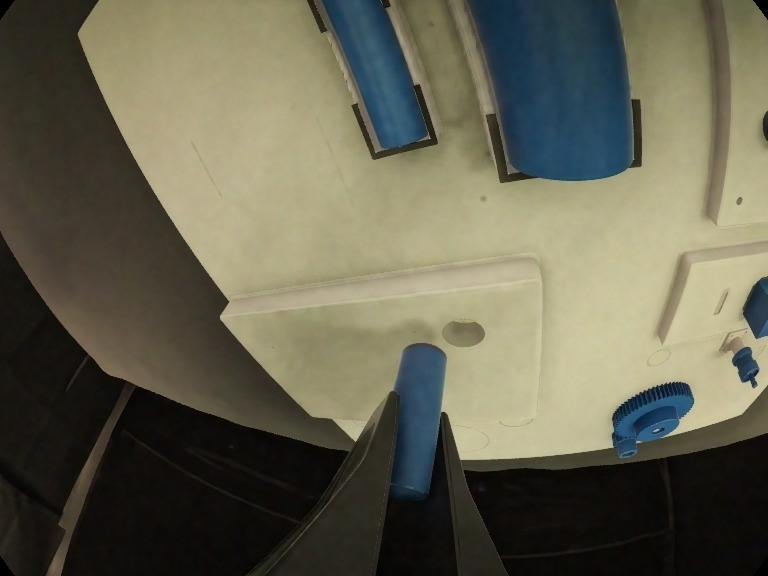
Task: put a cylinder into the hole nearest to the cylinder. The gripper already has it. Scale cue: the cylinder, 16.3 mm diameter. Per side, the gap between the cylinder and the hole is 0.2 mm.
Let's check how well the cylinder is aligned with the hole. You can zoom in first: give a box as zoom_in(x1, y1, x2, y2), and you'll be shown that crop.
zoom_in(300, 300, 560, 560)
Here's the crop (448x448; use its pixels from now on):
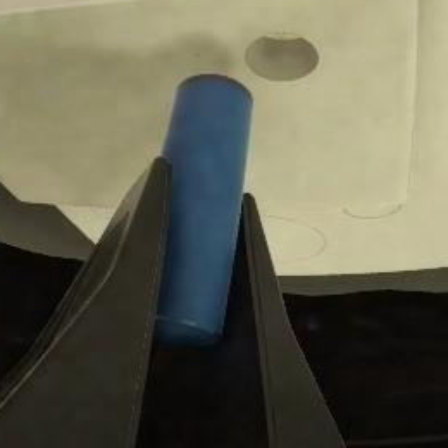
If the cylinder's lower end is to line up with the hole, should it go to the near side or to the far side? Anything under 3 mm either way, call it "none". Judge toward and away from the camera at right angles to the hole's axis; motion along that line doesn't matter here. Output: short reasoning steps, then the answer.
Leading end at (214,98), hole at (281,59)
Gap along the axis ≈ 15.1 mm
Pushed straight in, it lands at (222,43)
Its miss has a component of 10.7 px to the near side
Scale that way ≈ 2.9 px/mm
Offset = 10.7 / 2.9 = 3.7 mm
Final answer: Far side
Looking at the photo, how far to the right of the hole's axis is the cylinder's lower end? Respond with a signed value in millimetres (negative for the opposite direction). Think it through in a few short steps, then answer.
Leading end at (214,98), hole at (281,59)
Gap along the axis ≈ 15.1 mm
Pushed straight in, it lands at (222,43)
Its miss has a component of 60.4 px left
Scale that way ≈ 4.43 px/mm
Offset = 60.4 / 4.43 = 13.6 mm
Final answer: -13.6
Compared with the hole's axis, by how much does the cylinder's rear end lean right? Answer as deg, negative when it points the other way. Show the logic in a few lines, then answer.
Leading end at (214,98)
30 mm back along its center line: (190,229)
If it were straight, that would be at (192,233)
The difference has a component of 1.8 px left
At about 5.73 px/mm, that's 1.8 / 5.73 = 0.3 mm
Its rear end leans asin(0.3 / 30) = 1° that way, so its leading end points right
Final answer: -1
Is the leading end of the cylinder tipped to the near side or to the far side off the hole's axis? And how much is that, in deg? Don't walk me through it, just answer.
Far side, 3°
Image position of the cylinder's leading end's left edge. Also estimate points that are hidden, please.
(175,94)
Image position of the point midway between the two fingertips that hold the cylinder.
(193,195)
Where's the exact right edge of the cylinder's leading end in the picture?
(253,102)
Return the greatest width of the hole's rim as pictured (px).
74 px
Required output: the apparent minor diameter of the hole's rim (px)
48 px
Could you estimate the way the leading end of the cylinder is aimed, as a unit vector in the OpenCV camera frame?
[0.21, -0.62, 0.75]
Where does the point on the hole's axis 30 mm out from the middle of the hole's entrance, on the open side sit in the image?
(274,176)
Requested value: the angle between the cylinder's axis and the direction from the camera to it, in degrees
51°
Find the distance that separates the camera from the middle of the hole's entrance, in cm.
12.7 cm
